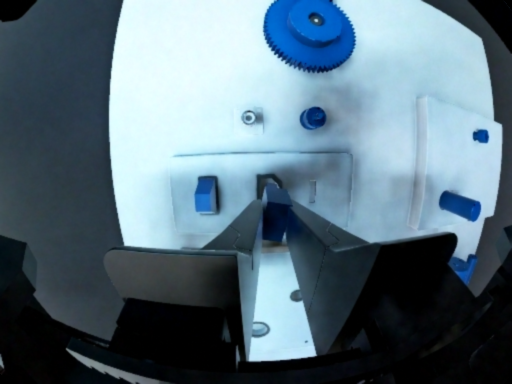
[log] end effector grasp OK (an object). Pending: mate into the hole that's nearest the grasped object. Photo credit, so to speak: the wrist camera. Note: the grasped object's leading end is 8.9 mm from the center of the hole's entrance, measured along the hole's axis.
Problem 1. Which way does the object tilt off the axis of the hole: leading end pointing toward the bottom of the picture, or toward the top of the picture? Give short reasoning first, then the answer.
Leading end at (270, 196)
20 mm back along its center line: (273, 215)
If it were straight, that would be at (274, 206)
The difference has a component of 9.2 px toward the bottom of the picture
At about 1.98 px/mm, that's 9.2 / 1.98 = 4.6 mm
Its tail end leans asin(4.6 / 20) = 13° that way, so its leading end points toward the top of the picture
=> up
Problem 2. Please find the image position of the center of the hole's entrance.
(269, 193)
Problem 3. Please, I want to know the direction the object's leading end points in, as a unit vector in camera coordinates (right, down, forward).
[-0.03, -0.44, 0.90]
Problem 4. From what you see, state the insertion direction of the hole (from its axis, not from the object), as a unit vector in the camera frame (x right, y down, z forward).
[-0.03, -0.22, 0.98]
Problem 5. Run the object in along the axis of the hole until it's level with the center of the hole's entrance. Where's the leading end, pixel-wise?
(268, 193)
